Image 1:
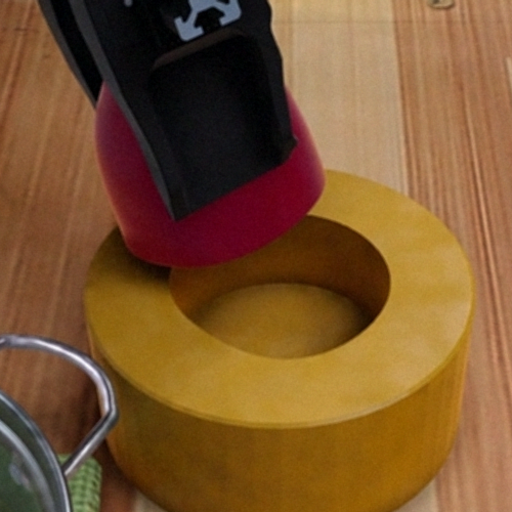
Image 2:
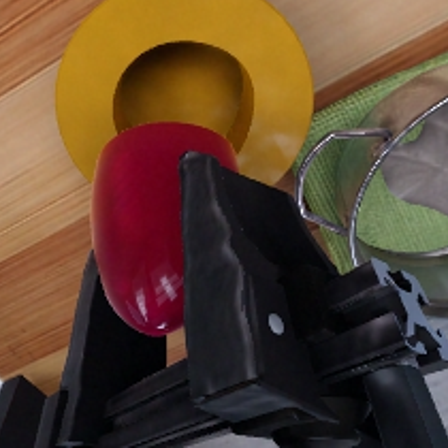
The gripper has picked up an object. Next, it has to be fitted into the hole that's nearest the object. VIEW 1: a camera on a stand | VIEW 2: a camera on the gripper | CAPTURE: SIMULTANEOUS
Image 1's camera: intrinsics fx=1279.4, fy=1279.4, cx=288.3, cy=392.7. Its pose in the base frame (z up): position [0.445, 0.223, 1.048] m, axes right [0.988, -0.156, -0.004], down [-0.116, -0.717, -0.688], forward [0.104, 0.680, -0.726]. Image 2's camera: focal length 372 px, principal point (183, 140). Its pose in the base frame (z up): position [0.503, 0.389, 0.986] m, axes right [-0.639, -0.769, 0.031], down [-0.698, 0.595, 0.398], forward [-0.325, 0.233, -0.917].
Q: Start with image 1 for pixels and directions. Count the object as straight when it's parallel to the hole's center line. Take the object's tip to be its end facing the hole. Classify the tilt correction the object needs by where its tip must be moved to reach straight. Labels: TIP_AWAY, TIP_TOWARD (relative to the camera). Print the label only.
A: TIP_AWAY
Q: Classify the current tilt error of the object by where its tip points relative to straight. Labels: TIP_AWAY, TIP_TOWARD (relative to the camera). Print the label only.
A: TIP_TOWARD
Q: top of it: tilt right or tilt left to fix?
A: right
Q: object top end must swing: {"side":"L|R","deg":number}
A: {"side":"R","deg":18}
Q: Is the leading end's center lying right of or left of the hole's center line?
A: left
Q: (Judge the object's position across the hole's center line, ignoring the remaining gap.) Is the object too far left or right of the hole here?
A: left
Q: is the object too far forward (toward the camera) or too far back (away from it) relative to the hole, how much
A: too far back, 13.0 mm
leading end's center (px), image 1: (224, 210)
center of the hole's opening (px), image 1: (279, 281)
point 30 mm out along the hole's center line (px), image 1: (278, 155)
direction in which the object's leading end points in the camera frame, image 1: [0.31, 0.76, 0.57]
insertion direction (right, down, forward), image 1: [0.00, 0.69, 0.73]
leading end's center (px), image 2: (168, 174)
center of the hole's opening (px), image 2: (185, 114)
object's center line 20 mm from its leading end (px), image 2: (170, 233)
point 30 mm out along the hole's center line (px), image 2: (190, 159)
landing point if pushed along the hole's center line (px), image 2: (168, 162)
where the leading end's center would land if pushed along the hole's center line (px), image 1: (226, 239)
